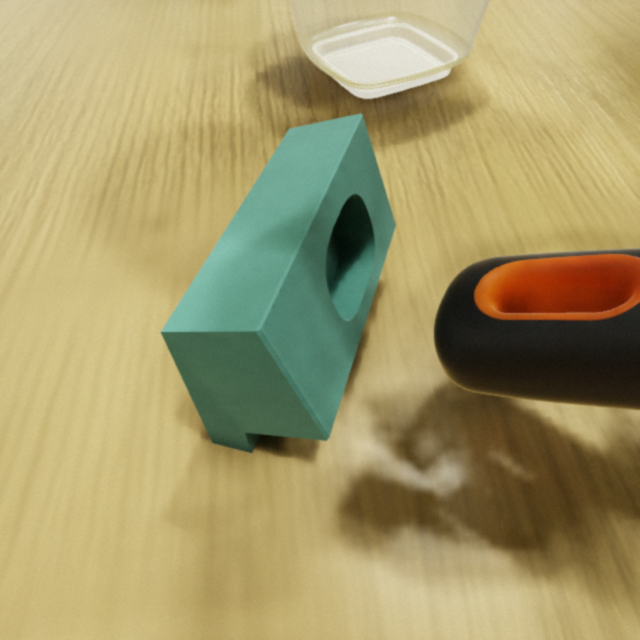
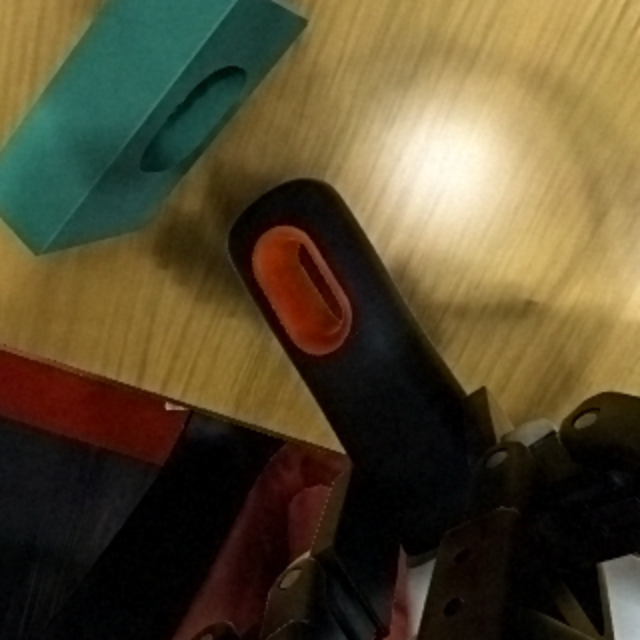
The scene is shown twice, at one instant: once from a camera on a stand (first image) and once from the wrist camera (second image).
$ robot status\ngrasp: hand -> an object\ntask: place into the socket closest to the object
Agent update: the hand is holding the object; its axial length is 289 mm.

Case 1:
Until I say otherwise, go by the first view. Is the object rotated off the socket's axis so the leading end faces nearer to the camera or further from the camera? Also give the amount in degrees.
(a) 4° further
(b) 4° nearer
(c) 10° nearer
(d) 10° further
d

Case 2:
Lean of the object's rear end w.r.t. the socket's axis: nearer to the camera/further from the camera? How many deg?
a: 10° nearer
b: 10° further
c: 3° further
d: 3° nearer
a

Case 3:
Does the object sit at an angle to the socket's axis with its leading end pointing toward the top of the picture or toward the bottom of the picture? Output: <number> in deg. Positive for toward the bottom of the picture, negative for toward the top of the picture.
-5

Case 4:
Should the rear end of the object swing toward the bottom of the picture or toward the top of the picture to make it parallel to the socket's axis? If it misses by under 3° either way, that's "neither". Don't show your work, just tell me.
Up

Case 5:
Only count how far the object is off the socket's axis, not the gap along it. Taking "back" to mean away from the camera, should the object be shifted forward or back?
forward

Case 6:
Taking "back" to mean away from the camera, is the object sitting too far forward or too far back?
too far back

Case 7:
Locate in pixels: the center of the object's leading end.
[446, 317]

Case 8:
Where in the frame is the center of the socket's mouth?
[352, 255]

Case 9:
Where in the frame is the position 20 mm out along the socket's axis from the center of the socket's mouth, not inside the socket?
[423, 249]

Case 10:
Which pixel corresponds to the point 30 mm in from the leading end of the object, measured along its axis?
[566, 327]

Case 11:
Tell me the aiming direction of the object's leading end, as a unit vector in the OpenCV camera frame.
[-0.80, -0.08, 0.59]

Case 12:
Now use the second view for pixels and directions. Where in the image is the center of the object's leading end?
[265, 197]

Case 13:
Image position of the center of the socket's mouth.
[194, 121]

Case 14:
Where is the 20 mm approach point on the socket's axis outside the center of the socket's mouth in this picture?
[245, 173]

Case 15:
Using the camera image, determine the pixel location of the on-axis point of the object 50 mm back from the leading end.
[359, 342]

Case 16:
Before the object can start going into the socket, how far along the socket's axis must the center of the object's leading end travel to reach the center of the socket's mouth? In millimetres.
24 mm

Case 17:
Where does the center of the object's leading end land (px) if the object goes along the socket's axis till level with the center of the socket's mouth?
[210, 141]

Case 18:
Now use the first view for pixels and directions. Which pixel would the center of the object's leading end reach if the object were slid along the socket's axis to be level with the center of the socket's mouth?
[364, 319]

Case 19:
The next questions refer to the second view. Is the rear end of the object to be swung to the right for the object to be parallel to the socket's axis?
Yes

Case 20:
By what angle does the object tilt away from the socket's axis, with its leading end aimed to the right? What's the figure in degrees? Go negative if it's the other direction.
11
